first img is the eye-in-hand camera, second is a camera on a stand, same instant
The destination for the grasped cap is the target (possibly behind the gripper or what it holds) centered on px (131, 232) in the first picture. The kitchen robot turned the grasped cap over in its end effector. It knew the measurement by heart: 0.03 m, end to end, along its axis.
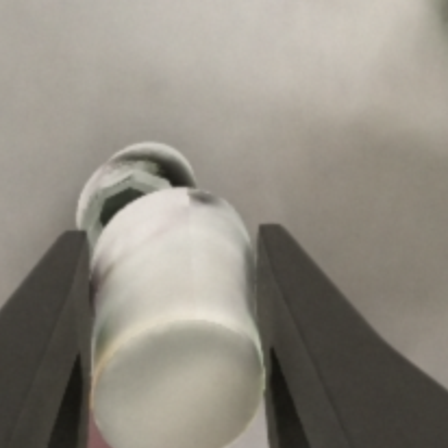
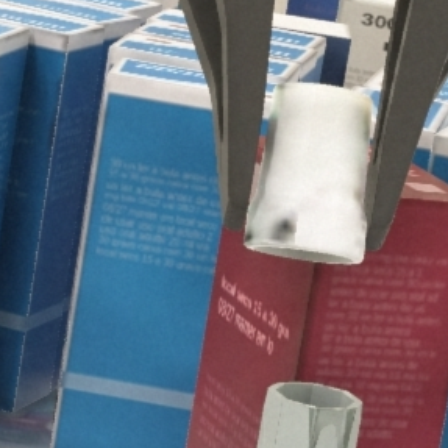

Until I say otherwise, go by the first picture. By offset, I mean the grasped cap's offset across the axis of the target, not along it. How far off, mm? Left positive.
-6.5 mm

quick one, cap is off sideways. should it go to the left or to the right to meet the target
to the left

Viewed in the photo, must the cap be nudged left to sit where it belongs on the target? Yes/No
Yes

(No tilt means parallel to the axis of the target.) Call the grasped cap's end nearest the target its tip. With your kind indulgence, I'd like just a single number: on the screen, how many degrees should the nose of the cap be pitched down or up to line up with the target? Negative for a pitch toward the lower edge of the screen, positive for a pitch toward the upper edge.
-18°
